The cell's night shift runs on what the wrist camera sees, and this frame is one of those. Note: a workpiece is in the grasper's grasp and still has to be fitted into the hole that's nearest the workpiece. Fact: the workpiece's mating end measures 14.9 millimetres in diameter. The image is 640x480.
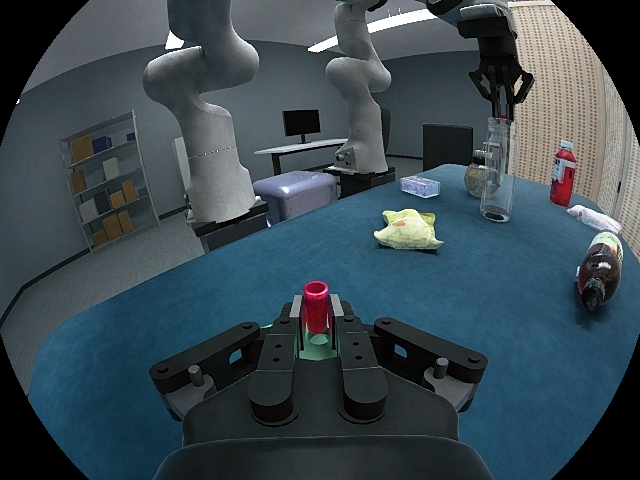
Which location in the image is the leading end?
[317, 327]
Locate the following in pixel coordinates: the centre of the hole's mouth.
[319, 334]
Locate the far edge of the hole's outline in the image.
[318, 325]
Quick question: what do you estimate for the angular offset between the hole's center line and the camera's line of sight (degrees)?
40°
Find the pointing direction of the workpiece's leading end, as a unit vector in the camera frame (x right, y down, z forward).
[0.02, 0.92, 0.38]
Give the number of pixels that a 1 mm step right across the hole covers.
1.3
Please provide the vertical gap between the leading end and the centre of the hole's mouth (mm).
13.9 mm
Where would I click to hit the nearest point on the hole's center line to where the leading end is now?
[317, 323]
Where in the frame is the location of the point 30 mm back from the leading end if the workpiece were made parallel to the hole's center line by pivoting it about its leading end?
[312, 297]
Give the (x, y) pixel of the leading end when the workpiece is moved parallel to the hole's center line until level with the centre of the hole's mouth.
[319, 338]
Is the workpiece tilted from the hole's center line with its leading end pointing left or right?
Left
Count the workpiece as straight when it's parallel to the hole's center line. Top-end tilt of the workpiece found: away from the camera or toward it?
The top end is tilted 4° away from the camera.
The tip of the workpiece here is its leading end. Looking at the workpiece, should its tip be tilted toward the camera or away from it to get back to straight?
away
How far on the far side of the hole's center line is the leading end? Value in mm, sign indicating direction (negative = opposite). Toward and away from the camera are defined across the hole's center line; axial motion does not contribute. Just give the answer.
-4.1
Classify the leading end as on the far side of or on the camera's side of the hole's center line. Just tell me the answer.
Camera's side
